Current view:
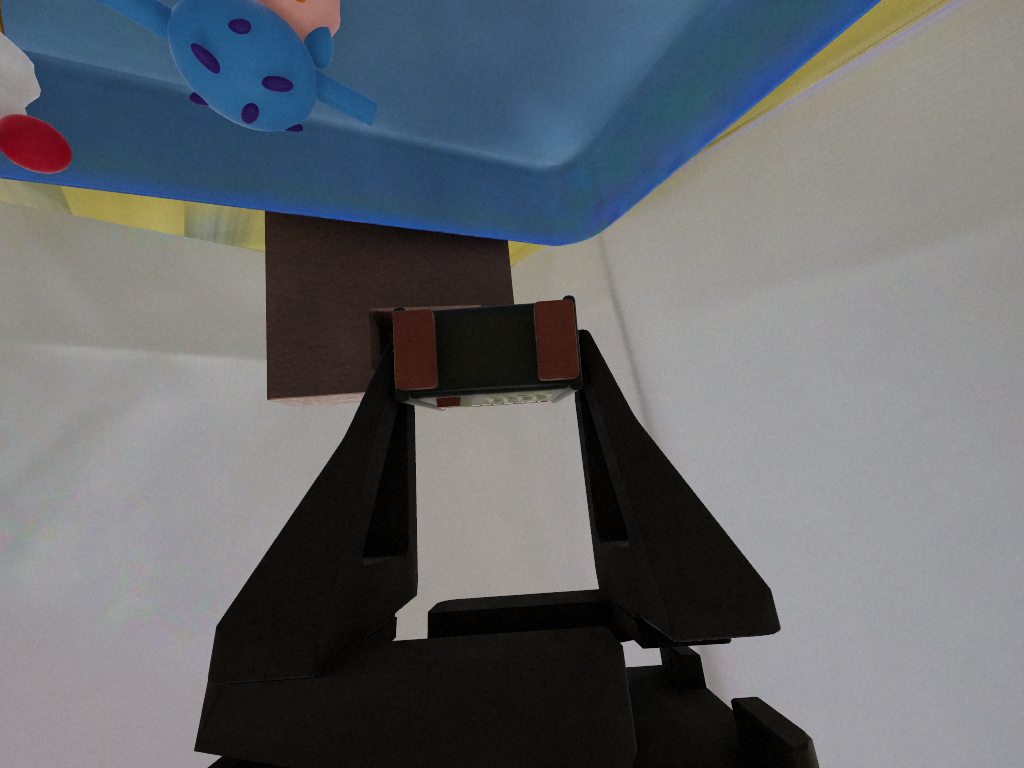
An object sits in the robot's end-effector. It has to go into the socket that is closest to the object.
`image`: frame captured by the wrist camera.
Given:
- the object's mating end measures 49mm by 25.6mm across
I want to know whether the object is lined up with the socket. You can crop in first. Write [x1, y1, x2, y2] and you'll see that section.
[210, 150, 650, 590]
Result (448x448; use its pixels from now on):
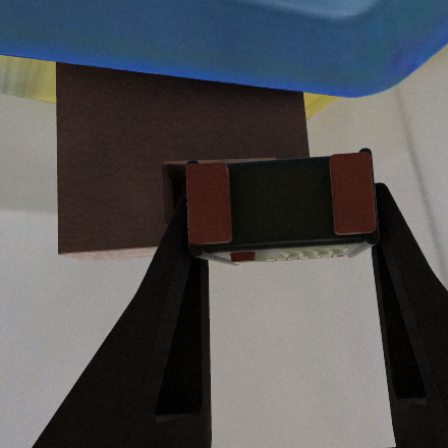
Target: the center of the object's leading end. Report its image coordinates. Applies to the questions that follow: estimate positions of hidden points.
x=292, y=230
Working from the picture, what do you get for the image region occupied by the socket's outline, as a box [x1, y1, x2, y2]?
[161, 157, 282, 224]
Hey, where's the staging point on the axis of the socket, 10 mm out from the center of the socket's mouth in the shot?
x=222, y=183
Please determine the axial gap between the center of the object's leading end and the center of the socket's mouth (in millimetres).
21.7
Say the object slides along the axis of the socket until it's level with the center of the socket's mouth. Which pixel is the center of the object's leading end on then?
x=285, y=238
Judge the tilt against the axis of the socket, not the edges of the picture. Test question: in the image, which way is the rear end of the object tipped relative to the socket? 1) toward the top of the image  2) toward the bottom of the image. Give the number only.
2
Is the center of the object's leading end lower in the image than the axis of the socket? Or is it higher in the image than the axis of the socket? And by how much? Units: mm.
21.6 mm lower
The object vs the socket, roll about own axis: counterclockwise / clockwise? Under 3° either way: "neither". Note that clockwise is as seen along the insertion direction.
neither
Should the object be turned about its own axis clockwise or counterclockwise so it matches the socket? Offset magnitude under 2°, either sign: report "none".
none
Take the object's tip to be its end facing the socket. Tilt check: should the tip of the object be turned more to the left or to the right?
left
